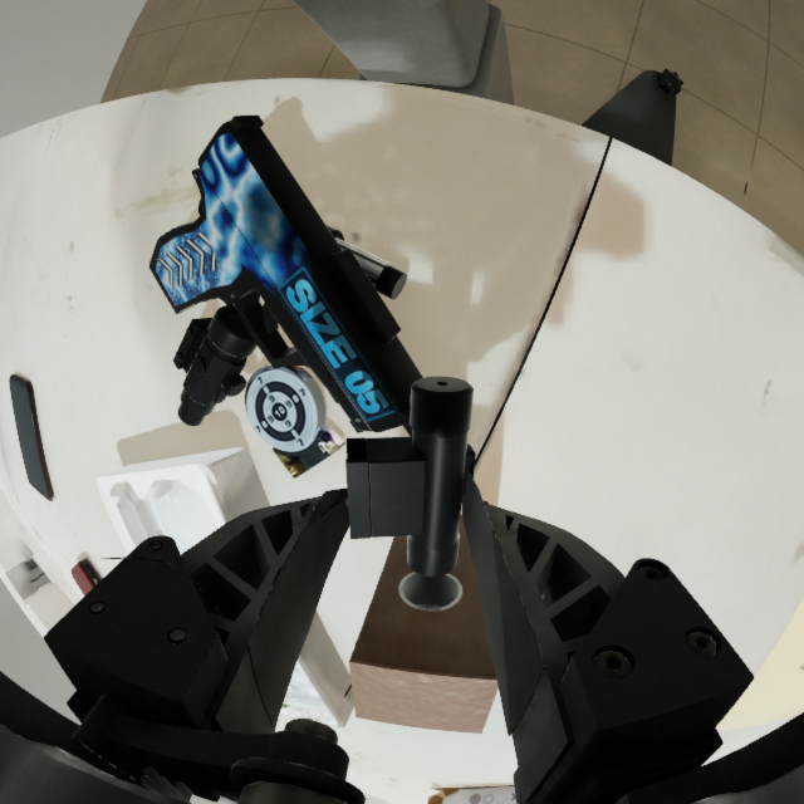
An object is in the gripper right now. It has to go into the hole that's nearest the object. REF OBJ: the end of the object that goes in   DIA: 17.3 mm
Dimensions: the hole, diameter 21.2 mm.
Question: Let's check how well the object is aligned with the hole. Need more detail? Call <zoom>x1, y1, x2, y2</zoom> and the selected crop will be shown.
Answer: <zoom>280, 370, 560, 650</zoom>
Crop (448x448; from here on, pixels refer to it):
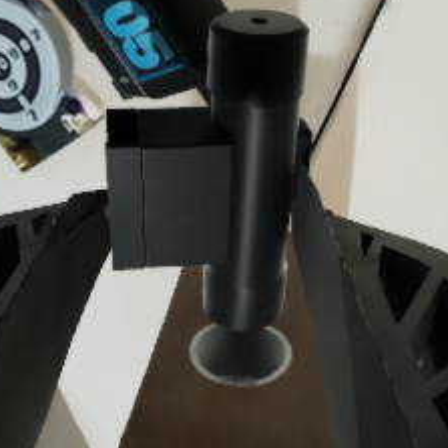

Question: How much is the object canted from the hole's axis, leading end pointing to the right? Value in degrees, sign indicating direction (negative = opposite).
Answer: 0

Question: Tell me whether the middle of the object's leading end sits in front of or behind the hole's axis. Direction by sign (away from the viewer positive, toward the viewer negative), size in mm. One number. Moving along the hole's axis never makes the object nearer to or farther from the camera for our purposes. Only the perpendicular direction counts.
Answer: -4.3

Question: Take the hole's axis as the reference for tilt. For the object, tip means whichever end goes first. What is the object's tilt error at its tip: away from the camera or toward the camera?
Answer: The tip is off by 4° away from the camera.
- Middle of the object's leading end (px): x=242, y=307
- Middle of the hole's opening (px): x=240, y=350
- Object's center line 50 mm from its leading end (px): x=255, y=96
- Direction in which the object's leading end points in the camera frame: [-0.01, 0.94, 0.33]
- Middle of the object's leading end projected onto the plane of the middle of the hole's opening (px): x=238, y=362
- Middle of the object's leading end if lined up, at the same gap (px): x=245, y=295
